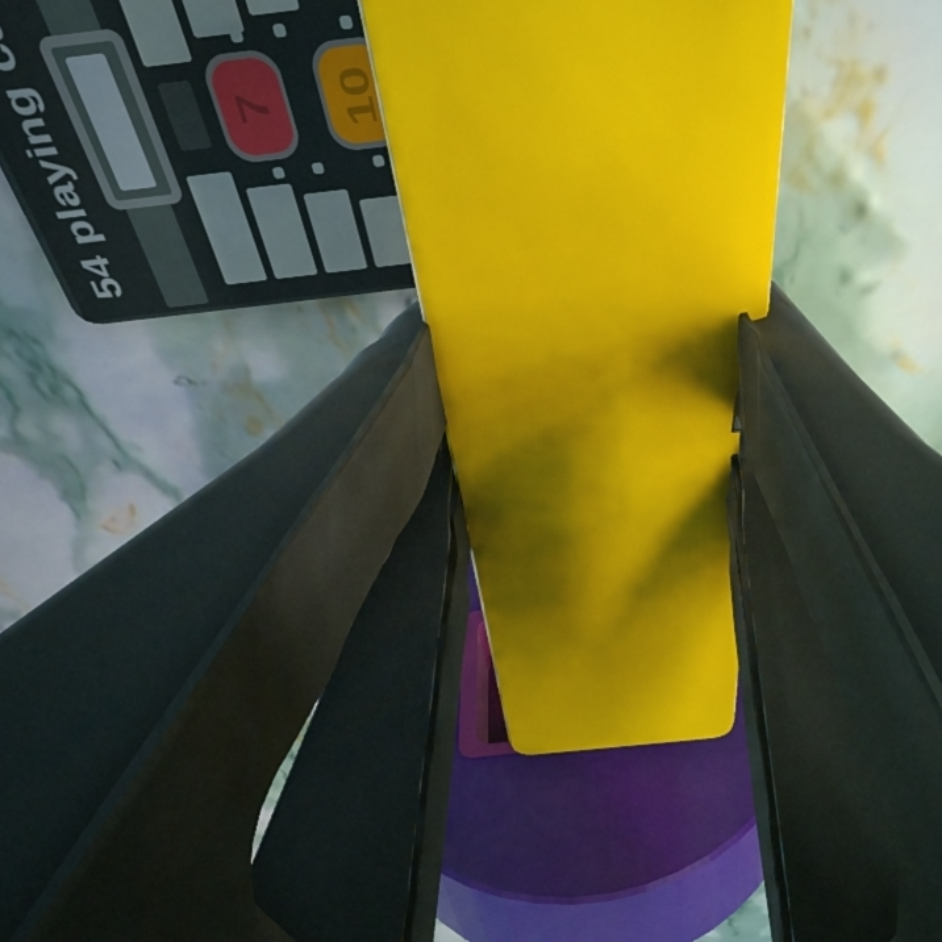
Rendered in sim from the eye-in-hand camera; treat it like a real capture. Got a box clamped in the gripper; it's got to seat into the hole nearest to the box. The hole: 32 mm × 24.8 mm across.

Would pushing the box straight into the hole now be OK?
No. Move the box 6 mm left and 17 mm farther from the camera. Then slide it straight in.
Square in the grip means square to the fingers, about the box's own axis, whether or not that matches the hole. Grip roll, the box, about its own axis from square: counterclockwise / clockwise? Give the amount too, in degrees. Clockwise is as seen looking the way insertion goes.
counterclockwise, 6 deg
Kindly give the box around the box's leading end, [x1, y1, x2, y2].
[510, 607, 733, 761]
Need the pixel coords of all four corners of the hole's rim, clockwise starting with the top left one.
[477, 619], [658, 599], [681, 722], [475, 745]
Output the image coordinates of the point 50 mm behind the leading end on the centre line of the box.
[596, 395]
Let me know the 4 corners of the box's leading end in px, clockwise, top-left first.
[510, 625], [704, 607], [733, 740], [513, 761]
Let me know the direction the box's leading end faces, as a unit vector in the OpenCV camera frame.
[0.08, 0.76, 0.65]
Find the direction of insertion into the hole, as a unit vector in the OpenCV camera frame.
[0.10, 0.77, 0.63]
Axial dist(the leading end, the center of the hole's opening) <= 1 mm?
no
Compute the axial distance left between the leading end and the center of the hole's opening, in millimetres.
18 mm
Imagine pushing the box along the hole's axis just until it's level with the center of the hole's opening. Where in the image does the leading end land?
[622, 753]
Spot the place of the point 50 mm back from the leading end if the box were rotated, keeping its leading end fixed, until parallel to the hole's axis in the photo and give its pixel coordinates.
[583, 390]
